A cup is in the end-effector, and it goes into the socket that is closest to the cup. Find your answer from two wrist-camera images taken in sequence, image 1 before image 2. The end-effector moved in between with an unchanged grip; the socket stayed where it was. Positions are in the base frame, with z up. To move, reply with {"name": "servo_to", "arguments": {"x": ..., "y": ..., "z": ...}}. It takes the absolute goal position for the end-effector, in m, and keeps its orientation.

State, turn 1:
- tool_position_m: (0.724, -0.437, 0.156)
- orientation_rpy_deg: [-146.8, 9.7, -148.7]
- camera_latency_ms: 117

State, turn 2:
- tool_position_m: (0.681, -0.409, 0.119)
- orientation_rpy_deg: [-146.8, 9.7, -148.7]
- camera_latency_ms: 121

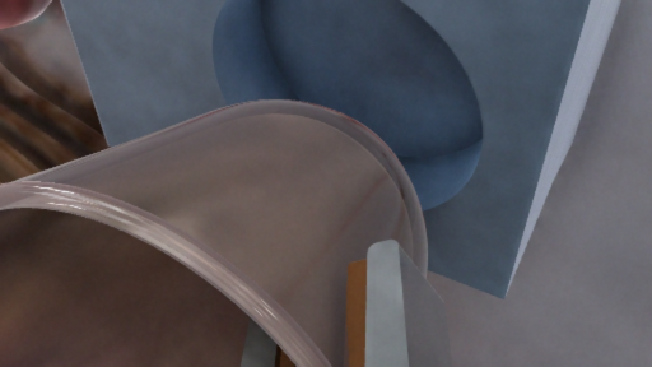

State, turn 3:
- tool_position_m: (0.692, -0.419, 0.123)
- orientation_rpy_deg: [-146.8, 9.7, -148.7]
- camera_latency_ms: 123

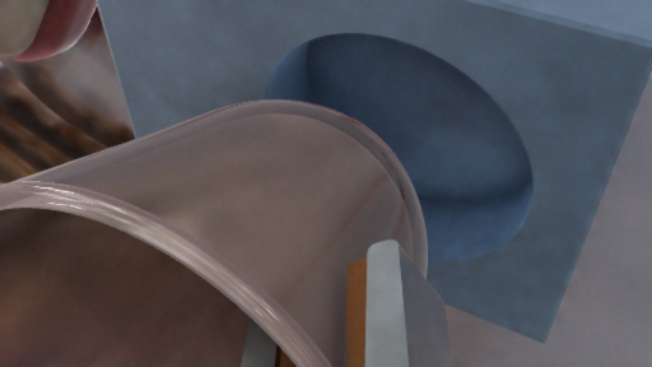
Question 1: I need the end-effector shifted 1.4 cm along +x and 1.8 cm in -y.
{"name": "servo_to", "arguments": {"x": 0.706, "y": -0.437, "z": 0.123}}
